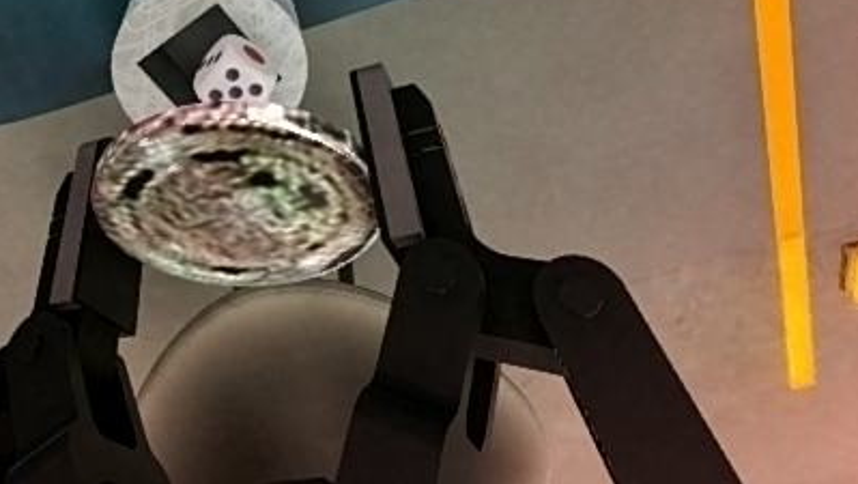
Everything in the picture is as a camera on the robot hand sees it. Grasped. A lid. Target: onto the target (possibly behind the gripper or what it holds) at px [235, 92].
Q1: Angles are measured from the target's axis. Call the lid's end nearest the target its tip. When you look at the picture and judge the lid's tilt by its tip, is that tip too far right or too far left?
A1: The tip is too far right.
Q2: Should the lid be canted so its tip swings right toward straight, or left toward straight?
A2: Left
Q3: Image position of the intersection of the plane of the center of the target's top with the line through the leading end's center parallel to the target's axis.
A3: (236, 93)
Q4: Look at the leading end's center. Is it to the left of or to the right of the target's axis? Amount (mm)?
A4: right, 0.1 mm
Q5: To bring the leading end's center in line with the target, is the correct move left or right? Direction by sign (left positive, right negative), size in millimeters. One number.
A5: 0.1
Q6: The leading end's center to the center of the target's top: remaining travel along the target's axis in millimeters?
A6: 43.7 mm
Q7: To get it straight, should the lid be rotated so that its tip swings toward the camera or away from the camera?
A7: Away from the camera
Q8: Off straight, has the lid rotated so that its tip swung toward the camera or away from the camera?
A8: Toward the camera
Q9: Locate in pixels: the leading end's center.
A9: (238, 197)
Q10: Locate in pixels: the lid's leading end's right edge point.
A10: (385, 200)
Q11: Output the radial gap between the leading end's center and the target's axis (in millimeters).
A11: 0.3 mm
